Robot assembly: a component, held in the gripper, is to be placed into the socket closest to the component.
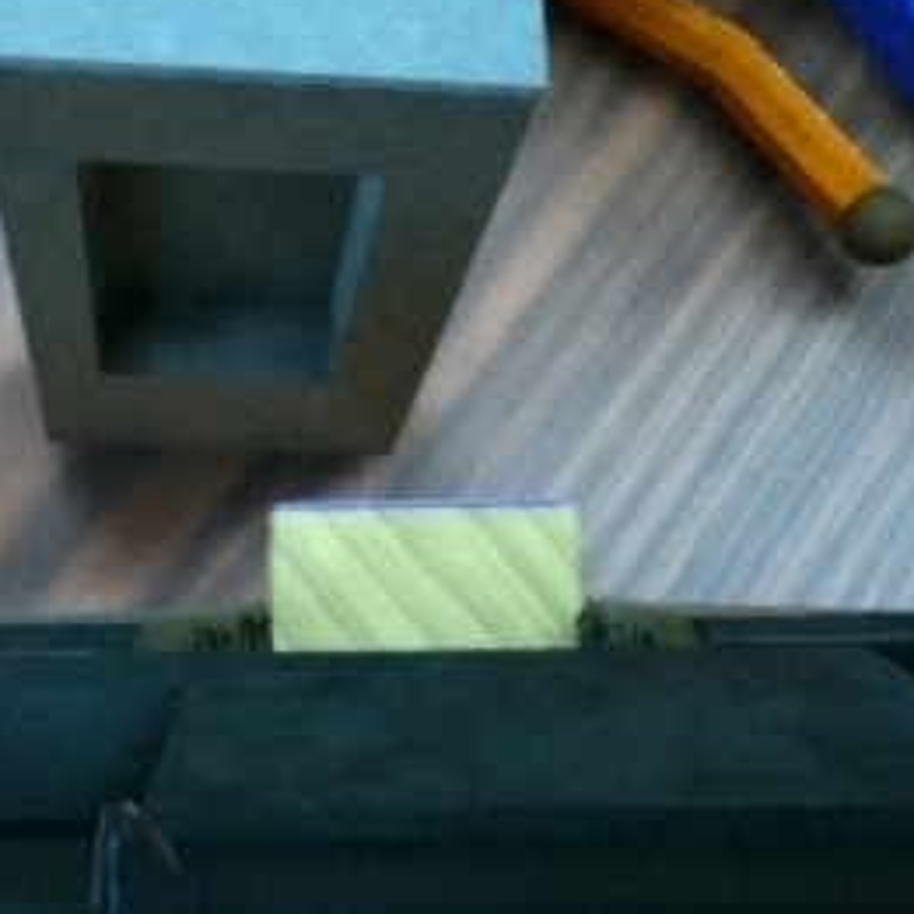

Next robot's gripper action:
Roll the component 9.9° clockwise, as seen from its back end. Move the component 26 mm left and 8 mm toward the camera. Then guide it straight in.
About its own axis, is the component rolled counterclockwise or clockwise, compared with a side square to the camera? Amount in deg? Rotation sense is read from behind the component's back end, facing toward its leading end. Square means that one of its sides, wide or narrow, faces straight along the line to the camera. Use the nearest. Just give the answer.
counterclockwise, 1.1°
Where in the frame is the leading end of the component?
(429, 570)
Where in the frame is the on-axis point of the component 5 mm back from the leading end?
(430, 612)
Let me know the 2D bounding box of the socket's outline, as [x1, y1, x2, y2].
[75, 159, 386, 384]
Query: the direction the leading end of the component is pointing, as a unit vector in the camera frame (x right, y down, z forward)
[0.00, -0.91, 0.42]
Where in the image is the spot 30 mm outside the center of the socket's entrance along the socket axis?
(212, 528)
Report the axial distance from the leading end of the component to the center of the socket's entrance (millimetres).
33 mm
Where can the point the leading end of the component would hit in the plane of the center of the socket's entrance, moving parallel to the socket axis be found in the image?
(425, 316)
